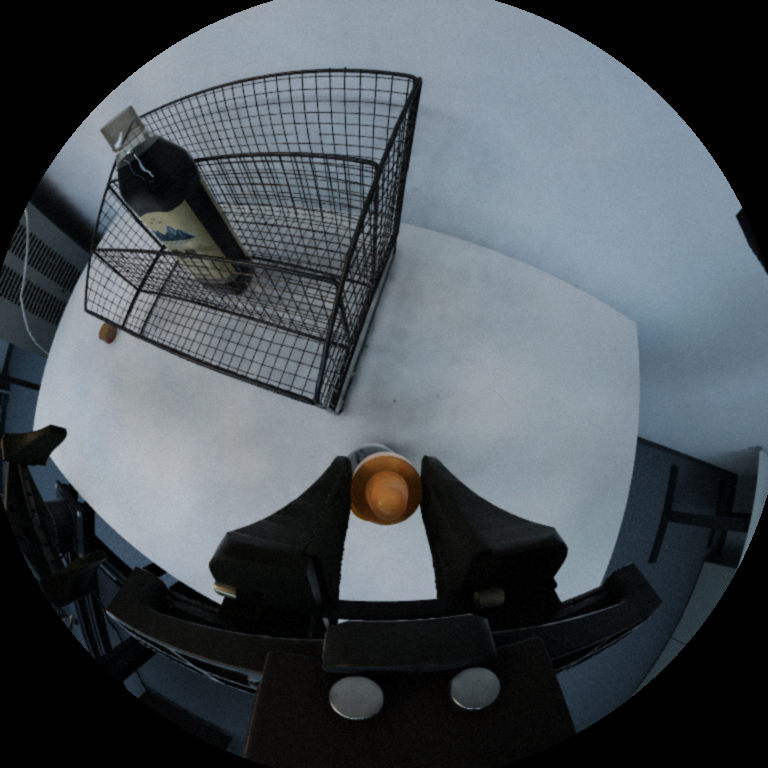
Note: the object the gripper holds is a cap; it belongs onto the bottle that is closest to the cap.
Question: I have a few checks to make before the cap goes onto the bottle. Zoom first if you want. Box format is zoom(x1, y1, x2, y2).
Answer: zoom(300, 400, 470, 570)
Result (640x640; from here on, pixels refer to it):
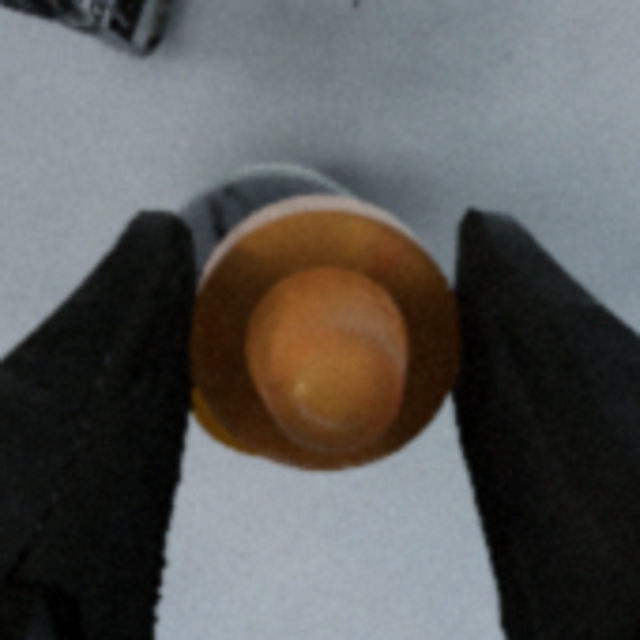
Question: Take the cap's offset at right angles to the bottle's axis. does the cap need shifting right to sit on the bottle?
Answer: no
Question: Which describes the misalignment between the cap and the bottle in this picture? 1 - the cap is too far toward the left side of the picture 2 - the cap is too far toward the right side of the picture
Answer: 2
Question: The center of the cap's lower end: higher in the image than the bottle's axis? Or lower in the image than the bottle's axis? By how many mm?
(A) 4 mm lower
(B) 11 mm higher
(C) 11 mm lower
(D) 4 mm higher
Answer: B
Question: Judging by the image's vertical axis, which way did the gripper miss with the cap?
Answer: Up
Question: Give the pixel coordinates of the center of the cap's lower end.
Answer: (321, 317)
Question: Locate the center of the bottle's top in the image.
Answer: (269, 374)
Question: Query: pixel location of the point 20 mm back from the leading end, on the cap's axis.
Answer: (326, 345)
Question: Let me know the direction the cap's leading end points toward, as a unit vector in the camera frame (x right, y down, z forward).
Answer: [-0.02, 0.21, 0.98]
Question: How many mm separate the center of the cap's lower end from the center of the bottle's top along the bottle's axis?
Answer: Can't tell exactly when looking along the axis: probably 8 to 24 mm. A look from the side would help.
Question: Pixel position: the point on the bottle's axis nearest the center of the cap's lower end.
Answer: (267, 401)
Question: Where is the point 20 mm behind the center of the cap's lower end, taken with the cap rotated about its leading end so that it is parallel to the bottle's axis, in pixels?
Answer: (328, 347)
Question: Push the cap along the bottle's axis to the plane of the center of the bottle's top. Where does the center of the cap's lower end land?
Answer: (316, 299)
